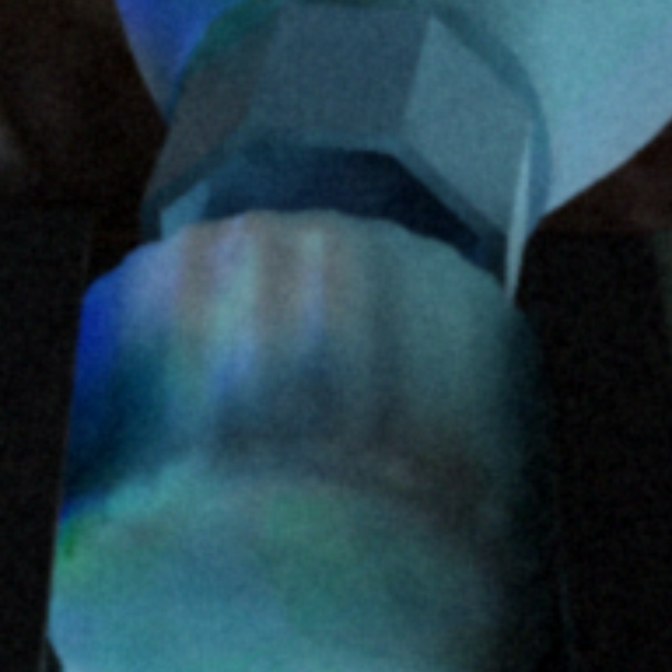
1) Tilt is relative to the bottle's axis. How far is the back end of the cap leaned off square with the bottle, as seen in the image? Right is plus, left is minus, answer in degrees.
10°
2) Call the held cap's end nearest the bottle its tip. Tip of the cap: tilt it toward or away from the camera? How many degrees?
Away, 7°
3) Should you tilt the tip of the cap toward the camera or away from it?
away
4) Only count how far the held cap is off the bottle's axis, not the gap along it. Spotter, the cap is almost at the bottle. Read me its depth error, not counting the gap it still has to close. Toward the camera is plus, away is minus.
+1.9 mm
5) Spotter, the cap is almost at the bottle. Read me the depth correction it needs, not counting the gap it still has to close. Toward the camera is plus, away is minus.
-1.9 mm
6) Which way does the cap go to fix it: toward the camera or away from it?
Away from the camera, 1.9 mm.
